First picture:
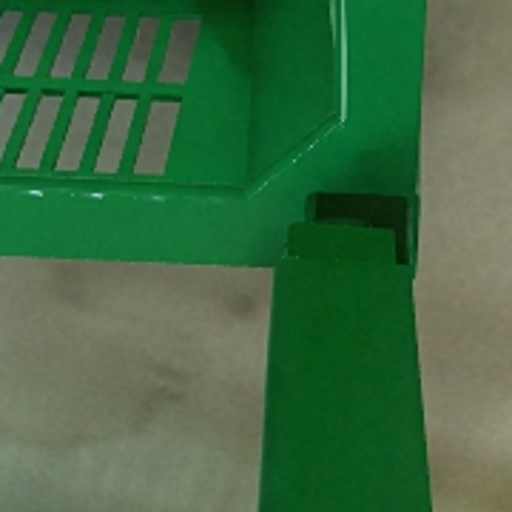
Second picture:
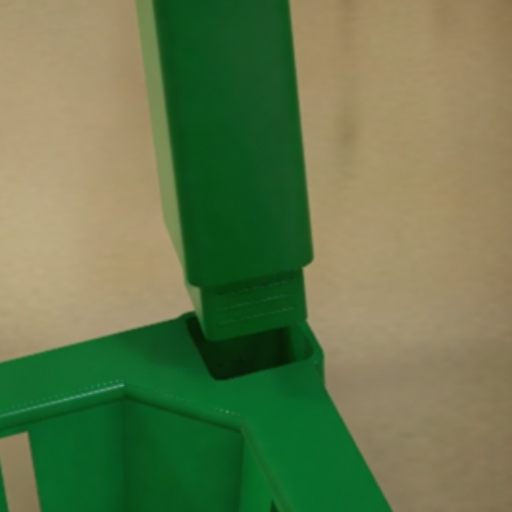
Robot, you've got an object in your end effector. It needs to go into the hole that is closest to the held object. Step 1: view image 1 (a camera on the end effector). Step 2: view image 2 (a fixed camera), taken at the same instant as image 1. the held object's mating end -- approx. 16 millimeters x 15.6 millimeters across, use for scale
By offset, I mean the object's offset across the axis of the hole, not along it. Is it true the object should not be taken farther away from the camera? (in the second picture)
No
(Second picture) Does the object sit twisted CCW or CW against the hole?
It sits twisted 5° CW.
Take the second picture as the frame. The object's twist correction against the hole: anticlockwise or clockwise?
The twist correction is anticlockwise.
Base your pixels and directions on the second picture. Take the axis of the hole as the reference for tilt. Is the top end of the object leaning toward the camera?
No
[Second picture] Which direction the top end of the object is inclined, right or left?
It is inclined to the left.
